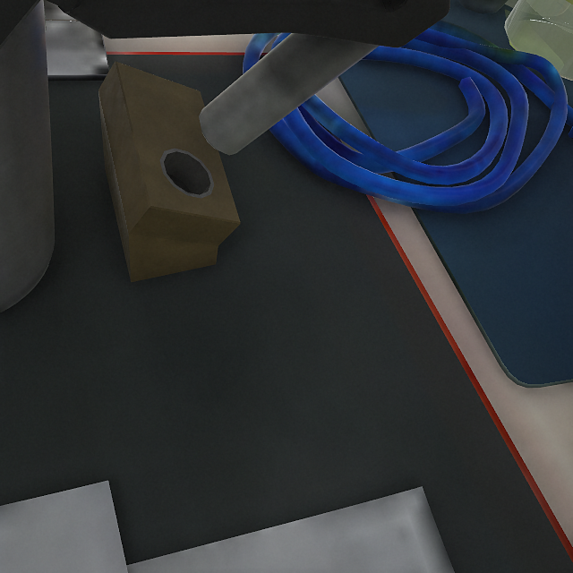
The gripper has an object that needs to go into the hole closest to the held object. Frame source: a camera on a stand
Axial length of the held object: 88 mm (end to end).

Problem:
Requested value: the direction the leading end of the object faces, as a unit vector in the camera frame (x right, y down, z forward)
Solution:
[-0.74, 0.39, 0.55]
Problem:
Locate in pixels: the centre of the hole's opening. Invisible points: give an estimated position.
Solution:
x=187, y=172
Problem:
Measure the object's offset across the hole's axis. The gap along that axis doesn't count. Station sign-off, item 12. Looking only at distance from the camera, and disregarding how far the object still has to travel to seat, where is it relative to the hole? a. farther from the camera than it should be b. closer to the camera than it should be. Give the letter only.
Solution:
a
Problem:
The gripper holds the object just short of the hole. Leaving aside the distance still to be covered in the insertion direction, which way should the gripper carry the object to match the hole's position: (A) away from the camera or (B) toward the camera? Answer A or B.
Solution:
B
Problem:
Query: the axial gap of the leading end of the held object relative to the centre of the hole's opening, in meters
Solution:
0.0153 m
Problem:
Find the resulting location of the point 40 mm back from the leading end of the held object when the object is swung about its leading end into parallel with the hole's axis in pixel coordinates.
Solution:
x=299, y=30
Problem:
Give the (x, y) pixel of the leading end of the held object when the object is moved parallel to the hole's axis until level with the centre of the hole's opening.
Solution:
x=188, y=167
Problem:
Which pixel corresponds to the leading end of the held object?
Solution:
x=214, y=135
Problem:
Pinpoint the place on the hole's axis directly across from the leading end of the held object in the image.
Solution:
x=214, y=140
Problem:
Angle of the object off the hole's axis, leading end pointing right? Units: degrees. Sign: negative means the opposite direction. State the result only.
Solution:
-10
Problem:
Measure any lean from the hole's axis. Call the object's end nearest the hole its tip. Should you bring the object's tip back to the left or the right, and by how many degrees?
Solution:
The right, 10°
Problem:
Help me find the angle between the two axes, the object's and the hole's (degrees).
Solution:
10 degrees
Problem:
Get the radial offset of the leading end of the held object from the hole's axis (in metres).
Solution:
0.0024 m
